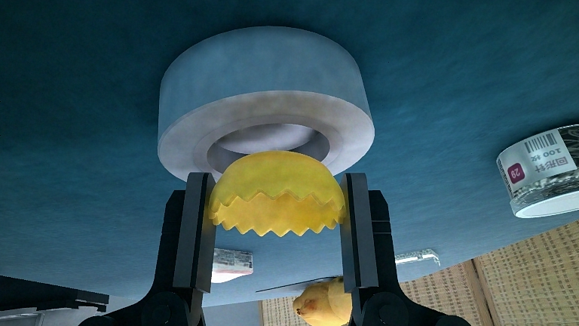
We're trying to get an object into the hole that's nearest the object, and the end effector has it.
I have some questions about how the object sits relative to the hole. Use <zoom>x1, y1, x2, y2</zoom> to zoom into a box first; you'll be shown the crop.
<zoom>160, 50, 420, 310</zoom>
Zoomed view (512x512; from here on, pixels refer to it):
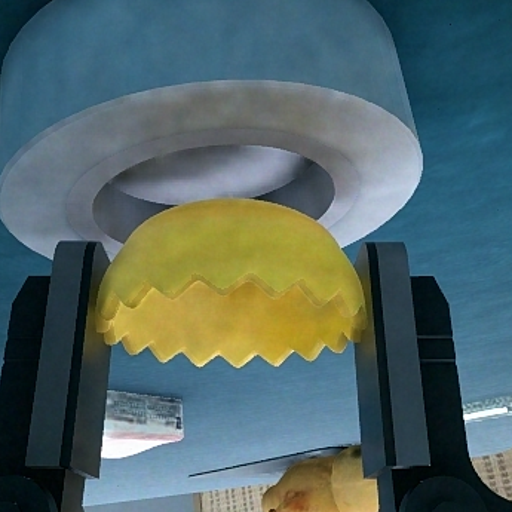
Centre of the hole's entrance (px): (215, 208)
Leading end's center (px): (232, 229)
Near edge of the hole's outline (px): (207, 146)
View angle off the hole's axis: 64 degrees
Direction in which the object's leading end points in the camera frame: [0.00, -0.91, 0.42]
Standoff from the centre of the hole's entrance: 6 mm
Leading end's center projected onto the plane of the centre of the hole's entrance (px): (229, 201)

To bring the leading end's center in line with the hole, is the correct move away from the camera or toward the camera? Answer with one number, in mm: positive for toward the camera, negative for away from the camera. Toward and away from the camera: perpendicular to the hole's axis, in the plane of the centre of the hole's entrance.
-3

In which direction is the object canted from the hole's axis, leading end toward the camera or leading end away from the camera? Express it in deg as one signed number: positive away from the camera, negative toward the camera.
0

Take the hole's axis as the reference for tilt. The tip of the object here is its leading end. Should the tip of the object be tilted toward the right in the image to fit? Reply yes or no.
no

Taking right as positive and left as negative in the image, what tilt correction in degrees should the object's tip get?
-7°
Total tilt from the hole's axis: 7 degrees
